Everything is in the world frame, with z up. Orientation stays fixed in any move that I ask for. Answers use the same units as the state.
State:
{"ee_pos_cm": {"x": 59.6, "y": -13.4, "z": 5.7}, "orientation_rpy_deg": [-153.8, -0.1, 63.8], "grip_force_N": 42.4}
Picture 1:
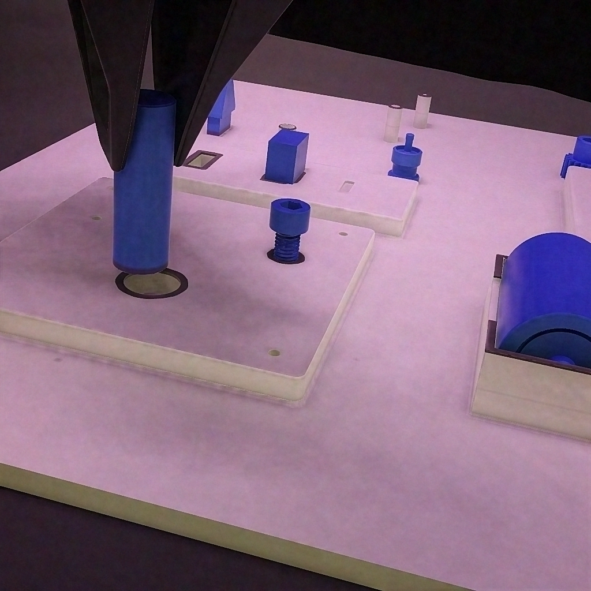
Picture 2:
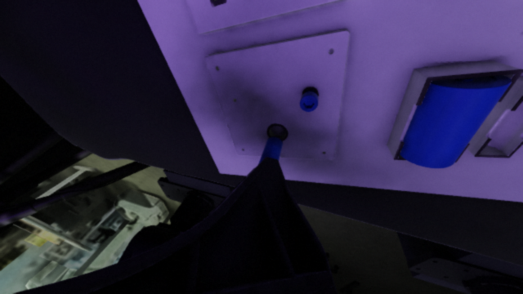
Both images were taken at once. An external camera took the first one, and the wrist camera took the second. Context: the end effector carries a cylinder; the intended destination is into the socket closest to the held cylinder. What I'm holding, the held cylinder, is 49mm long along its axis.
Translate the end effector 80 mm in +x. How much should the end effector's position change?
{"x": 8.0, "y": 0.0, "z": 0.0}

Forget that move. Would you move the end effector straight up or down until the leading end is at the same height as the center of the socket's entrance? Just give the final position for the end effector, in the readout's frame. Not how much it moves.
{"x": 59.6, "y": -13.4, "z": 4.9}
